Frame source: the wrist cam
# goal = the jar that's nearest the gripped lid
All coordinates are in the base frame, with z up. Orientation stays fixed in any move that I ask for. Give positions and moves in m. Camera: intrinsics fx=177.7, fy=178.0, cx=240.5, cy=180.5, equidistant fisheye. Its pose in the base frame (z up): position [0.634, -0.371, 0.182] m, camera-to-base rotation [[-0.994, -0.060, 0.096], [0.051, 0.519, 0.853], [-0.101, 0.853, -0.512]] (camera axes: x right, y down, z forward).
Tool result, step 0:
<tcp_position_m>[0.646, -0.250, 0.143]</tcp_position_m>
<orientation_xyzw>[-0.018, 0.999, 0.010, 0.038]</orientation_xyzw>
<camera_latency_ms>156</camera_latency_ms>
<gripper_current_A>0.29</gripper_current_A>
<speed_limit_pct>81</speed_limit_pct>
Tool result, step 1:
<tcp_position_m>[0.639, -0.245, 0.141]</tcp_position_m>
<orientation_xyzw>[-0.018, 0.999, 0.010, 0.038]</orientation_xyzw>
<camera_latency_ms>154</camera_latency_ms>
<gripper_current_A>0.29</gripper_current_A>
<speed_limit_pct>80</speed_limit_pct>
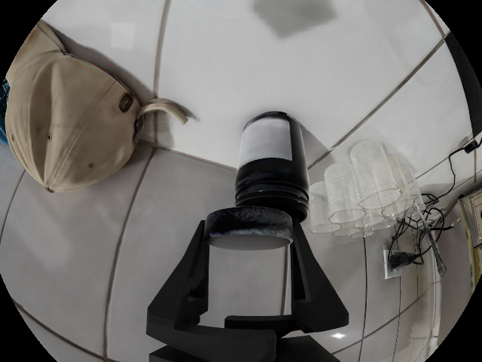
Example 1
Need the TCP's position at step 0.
[0.646, -0.250, 0.143]
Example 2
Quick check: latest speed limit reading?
80%
